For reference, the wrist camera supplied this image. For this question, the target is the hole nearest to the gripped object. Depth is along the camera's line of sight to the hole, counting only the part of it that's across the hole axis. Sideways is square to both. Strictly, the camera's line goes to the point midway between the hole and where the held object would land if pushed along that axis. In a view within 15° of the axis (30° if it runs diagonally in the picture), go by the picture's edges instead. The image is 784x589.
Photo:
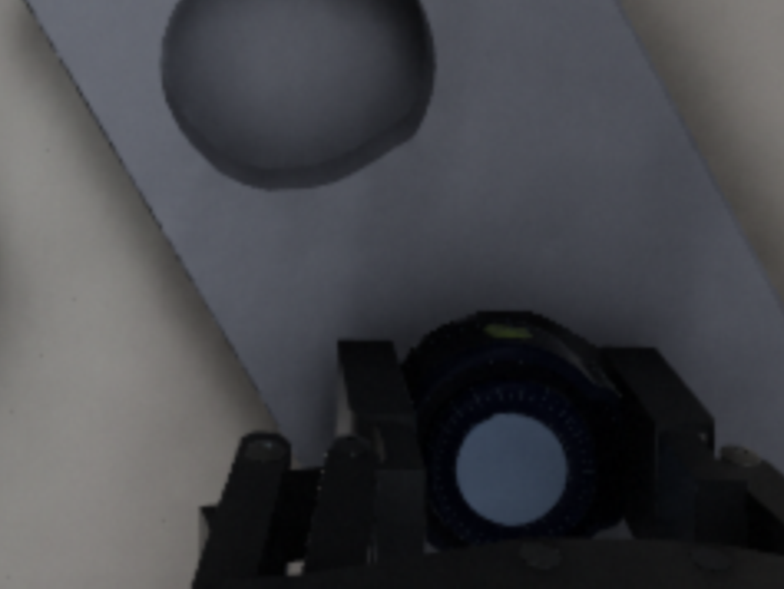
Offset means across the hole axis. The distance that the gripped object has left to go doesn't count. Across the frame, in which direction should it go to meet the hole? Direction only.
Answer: right
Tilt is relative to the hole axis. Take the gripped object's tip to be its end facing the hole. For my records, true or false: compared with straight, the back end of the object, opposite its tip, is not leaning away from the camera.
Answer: True
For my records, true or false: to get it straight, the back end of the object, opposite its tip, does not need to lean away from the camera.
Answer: False
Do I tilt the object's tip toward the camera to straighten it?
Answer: Yes.
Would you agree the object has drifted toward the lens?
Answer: Yes
